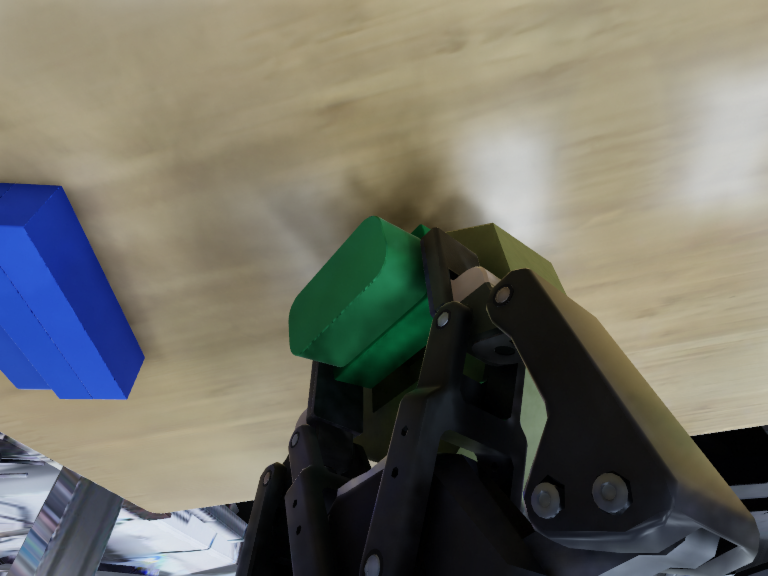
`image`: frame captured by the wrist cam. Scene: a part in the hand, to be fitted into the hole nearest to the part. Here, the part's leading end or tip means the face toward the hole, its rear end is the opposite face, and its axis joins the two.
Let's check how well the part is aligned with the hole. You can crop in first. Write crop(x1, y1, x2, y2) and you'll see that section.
crop(270, 160, 570, 460)
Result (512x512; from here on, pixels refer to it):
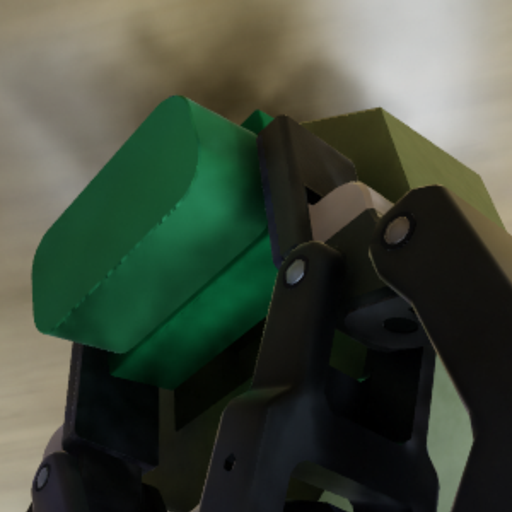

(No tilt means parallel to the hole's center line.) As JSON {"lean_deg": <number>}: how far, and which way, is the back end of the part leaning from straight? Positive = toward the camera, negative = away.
{"lean_deg": 8}

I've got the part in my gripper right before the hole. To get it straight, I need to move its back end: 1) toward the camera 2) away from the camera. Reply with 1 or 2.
2

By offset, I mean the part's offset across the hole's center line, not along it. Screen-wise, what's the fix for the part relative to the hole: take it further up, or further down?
Take it further down on the screen.

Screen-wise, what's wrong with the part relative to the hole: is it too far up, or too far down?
It's too far up on the screen.

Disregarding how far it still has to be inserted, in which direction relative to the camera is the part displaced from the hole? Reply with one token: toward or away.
away

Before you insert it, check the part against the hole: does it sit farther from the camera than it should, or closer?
Farther

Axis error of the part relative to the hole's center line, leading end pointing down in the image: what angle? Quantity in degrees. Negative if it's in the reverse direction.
-4

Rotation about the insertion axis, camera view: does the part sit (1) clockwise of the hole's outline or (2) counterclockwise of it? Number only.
2
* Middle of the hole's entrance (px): [254, 311]
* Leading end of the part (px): [241, 269]
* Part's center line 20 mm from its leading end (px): [176, 245]
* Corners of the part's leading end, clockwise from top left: [153, 290], [315, 139], [359, 242], [171, 392]
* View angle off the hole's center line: 56°
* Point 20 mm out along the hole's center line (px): [186, 279]
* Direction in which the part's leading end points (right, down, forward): [0.76, 0.31, 0.56]
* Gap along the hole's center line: 5.5 mm
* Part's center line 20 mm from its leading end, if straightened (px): [173, 236]
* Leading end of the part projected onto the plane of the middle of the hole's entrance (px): [258, 278]
